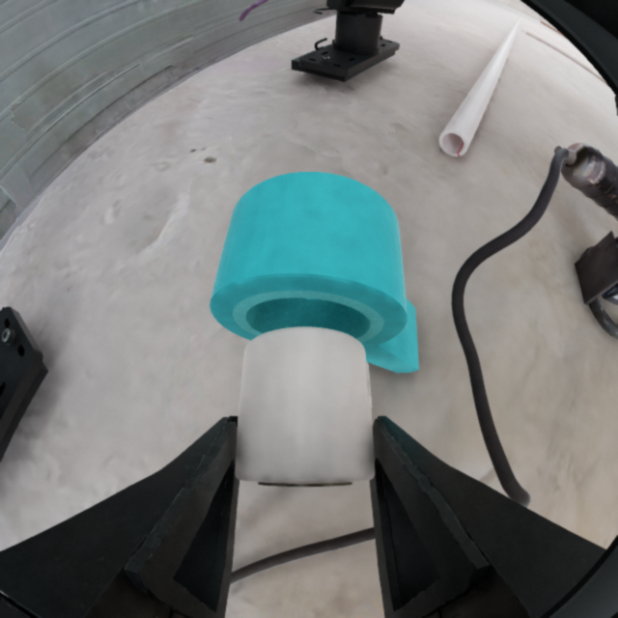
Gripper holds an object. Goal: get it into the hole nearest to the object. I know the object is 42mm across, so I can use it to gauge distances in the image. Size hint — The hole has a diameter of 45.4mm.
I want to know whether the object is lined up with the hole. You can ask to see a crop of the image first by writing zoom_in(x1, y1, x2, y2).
zoom_in(150, 170, 500, 520)
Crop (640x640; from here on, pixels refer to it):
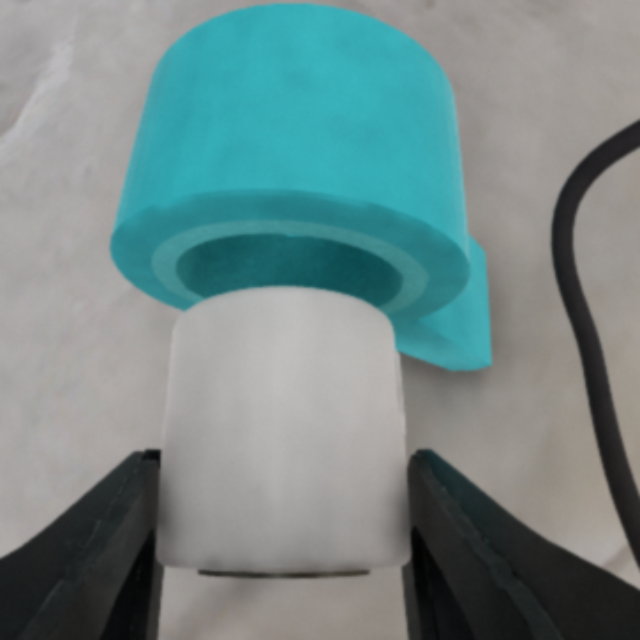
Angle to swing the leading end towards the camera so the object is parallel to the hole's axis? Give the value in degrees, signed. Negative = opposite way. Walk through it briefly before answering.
If it were straight, the object would be seen about 75° from end-on
It's seen about 67° from end-on
Its back end leans 75 - 67 = 8° towards the camera, so its leading end points away from the camera
Final answer: +8
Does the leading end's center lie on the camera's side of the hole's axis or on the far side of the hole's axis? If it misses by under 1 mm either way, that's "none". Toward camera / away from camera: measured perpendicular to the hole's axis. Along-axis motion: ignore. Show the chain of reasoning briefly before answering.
Leading end at (283, 335), hole at (288, 283)
Gap along the axis ≈ 11.6 mm
Pushed straight in, it lands at (287, 279)
Its miss has a component of 4.5 px towards the camera
Scale that way ≈ 1.8 px/mm
Offset = 4.5 / 1.8 = 2.5 mm
Final answer: Camera's side
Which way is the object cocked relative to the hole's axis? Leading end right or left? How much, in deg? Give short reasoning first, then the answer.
Leading end at (283, 335)
30 mm back along its center line: (283, 494)
If it were straight, that would be at (270, 495)
The difference has a component of 12.1 px right
At about 5.75 px/mm, that's 12.1 / 5.75 = 2.1 mm
Its back end leans asin(2.1 / 30) = 4° that way, so its leading end points left
Final answer: 4 degrees left
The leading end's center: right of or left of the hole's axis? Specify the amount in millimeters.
0.1 mm left
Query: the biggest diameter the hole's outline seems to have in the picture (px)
228
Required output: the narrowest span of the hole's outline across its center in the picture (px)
83
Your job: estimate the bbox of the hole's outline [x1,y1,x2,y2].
[175, 233, 403, 318]
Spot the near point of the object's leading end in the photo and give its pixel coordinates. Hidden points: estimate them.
(286, 283)
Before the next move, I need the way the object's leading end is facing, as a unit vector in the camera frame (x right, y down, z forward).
[0.00, -0.85, 0.53]
